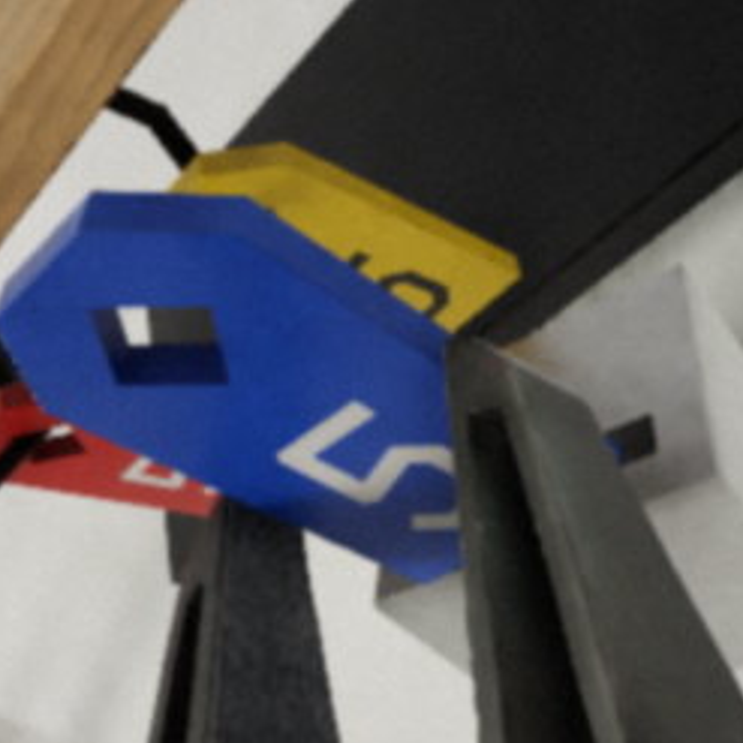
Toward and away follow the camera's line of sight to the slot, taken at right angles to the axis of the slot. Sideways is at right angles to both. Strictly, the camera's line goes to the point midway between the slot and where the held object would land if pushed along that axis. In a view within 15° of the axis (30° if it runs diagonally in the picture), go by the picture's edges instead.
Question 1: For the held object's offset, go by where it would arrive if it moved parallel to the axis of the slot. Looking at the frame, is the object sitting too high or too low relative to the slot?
Too low
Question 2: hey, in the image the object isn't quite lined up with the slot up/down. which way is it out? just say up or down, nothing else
down
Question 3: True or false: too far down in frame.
True
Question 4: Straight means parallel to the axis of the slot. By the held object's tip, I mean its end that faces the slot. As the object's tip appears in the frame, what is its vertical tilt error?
Tip tilted up
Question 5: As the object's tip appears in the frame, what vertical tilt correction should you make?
Tip tilted down
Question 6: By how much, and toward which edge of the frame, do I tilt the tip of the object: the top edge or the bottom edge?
10° toward the bottom edge
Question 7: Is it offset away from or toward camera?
Toward
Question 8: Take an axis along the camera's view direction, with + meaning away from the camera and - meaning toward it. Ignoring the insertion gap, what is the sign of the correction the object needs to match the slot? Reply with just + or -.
+
